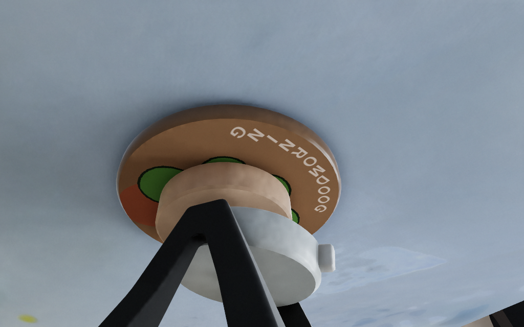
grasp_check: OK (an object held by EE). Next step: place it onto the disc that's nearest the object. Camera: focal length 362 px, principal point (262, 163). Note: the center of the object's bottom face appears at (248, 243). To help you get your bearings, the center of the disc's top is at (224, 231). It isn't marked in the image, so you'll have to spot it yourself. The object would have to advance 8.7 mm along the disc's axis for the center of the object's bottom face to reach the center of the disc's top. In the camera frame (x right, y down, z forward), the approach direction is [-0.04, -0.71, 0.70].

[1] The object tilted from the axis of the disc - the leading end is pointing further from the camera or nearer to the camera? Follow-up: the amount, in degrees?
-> nearer, 3°
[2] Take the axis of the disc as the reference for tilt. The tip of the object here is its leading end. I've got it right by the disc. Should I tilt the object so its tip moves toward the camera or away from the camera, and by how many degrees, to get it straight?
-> Tip away from the camera, 3°
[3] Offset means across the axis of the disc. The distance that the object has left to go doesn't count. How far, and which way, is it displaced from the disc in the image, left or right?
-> 9 mm right
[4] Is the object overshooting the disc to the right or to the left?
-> right
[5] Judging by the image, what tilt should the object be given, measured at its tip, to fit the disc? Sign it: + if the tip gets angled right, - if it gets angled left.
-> -8°
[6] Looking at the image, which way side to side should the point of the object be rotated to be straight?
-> Left
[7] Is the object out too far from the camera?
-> No
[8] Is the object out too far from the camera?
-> No
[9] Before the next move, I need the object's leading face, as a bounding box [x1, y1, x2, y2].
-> [180, 204, 316, 274]
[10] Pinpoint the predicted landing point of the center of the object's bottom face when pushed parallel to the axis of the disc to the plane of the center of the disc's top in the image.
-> (247, 225)
